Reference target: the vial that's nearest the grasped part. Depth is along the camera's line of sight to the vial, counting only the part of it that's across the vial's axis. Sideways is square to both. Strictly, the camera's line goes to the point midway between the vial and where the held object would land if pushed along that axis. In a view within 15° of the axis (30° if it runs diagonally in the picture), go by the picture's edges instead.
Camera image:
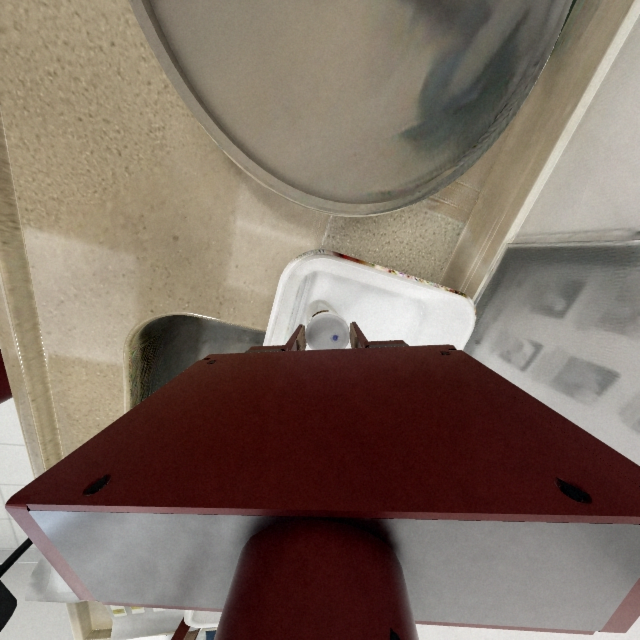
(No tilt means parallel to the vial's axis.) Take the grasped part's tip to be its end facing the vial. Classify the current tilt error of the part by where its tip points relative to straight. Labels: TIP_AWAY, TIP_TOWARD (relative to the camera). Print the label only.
TIP_AWAY
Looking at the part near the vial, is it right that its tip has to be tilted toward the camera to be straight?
Yes
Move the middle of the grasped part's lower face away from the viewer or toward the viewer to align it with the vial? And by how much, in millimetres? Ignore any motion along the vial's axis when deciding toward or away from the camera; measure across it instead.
0 mm
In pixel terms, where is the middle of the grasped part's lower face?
(327, 332)
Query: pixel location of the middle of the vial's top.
(325, 326)
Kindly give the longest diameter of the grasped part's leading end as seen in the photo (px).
43
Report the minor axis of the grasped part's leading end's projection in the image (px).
41
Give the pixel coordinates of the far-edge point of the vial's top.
(330, 341)
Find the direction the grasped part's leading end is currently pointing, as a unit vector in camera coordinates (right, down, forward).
[0.06, -0.25, 0.97]
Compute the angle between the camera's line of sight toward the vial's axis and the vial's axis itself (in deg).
23
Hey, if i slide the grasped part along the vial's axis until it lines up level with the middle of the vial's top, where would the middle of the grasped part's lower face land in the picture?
(325, 326)
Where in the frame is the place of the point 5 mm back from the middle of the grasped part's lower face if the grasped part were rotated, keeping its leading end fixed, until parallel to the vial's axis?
(328, 334)
